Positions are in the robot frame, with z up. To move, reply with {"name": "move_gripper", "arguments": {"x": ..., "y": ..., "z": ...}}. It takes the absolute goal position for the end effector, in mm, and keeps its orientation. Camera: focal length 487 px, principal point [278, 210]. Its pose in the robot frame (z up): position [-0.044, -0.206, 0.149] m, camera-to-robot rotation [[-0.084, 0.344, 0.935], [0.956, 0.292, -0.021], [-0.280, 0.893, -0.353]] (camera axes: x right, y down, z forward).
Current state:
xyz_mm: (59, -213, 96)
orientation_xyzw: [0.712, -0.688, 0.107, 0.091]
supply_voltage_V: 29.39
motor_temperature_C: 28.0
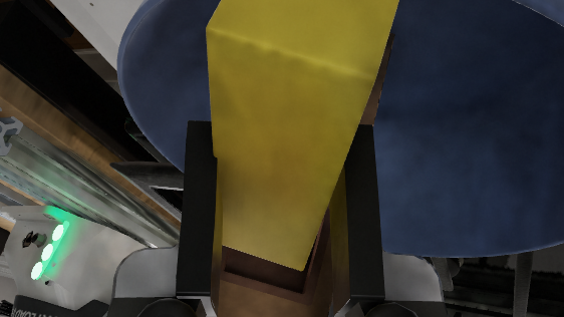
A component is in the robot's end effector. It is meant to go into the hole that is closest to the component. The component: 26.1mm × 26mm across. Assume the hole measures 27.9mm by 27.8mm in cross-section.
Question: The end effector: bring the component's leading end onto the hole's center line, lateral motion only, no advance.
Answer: {"name": "move_gripper", "arguments": {"x": 59, "y": -211, "z": 98}}

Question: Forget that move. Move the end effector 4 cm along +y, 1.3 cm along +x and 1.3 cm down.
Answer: {"name": "move_gripper", "arguments": {"x": 72, "y": -173, "z": 83}}

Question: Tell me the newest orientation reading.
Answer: [0.712, -0.688, 0.107, 0.091]
